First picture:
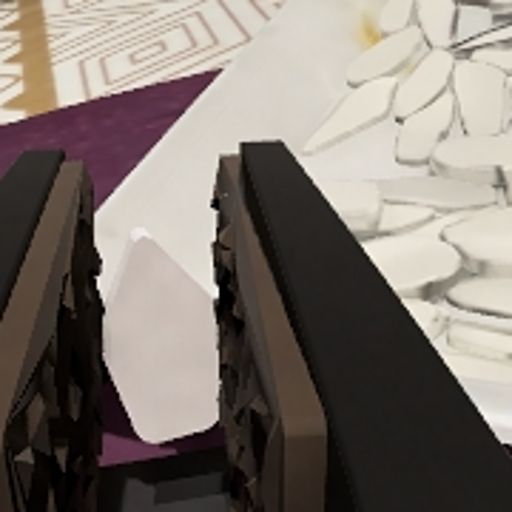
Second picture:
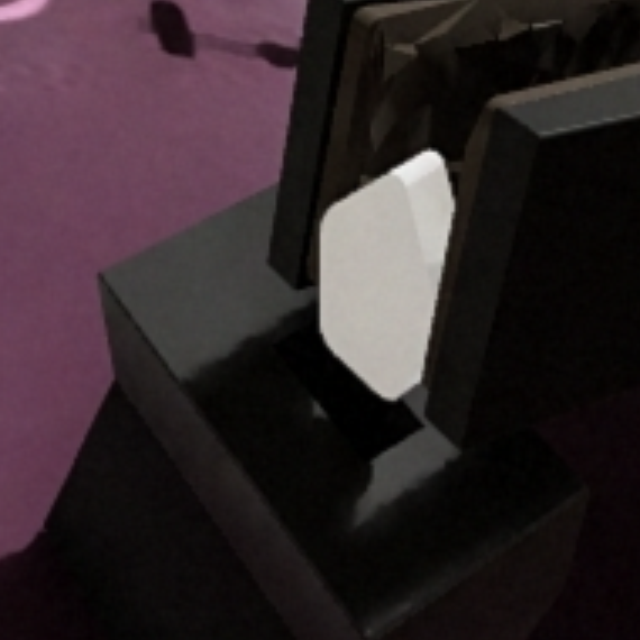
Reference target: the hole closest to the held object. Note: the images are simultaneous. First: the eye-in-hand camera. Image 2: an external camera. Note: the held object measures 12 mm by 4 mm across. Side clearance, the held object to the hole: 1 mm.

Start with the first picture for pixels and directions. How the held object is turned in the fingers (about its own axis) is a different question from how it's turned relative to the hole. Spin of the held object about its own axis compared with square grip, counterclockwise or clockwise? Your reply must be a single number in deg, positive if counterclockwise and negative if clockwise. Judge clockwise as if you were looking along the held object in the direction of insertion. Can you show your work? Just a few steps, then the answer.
Across its leading end, its midline runs from (137, 438) to (218, 420)
Square in the fingers, that would run from (136, 435) to (219, 423)
So it's rolled about 9° counterclockwise
Answer: 9

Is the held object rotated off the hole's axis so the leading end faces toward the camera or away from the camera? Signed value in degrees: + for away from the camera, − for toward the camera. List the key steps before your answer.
If it were straight, the held object would be seen about 72° from end-on
It's seen about 63° from end-on
Its tail end leans 72 - 63 = 9° toward the camera, so its leading end points away from the camera
Answer: 9

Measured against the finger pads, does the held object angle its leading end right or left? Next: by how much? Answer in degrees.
Right, 7°

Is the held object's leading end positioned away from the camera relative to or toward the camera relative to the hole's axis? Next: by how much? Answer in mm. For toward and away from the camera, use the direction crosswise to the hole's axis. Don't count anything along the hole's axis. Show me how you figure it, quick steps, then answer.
The first picture: leading end at (177, 429), hole at (219, 482)
The second picture: leading end at (374, 362), hole at (346, 384)
Let g be the gap along the axis, d the offset away from the first picture's camera, and s the offset to the right in the first picture
s ≈ -3.2 mm
In the first picture it looks 6.3 mm out along the axis: 0.93 g + 0.38 d + 0.01 s = 6.3
In the second picture it looks 2.1 mm across the axis (right is positive): -0.77 d - 0.64 s = 2.1
Solving: g = 6.8 mm, d = -0.1 mm
Answer: Toward, 0.1 mm

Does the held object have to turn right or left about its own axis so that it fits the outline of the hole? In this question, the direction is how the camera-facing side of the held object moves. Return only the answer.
Left

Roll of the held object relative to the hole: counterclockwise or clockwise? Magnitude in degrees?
Counterclockwise, 9°

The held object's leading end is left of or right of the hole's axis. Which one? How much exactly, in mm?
Left, 3.2 mm
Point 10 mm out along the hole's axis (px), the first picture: (203, 394)
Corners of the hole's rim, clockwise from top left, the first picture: (155, 483), (282, 460), (288, 481), (153, 505)
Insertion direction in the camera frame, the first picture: [0.19, 0.98, 0.11]
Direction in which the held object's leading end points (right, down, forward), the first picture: [0.16, 0.95, 0.26]
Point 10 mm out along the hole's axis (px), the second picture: (348, 313)
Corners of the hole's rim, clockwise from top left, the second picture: (271, 345), (328, 312), (425, 426), (366, 463)
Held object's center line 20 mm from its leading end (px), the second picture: (411, 175)
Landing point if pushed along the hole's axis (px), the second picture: (371, 410)
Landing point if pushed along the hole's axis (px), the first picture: (189, 489)

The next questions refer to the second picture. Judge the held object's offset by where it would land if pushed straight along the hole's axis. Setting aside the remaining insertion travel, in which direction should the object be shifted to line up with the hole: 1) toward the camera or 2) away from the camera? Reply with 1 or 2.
2

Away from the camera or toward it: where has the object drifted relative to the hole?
Toward it

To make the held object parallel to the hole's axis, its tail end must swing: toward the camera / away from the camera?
Toward

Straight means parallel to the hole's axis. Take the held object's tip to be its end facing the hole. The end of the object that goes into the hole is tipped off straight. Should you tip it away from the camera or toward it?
away
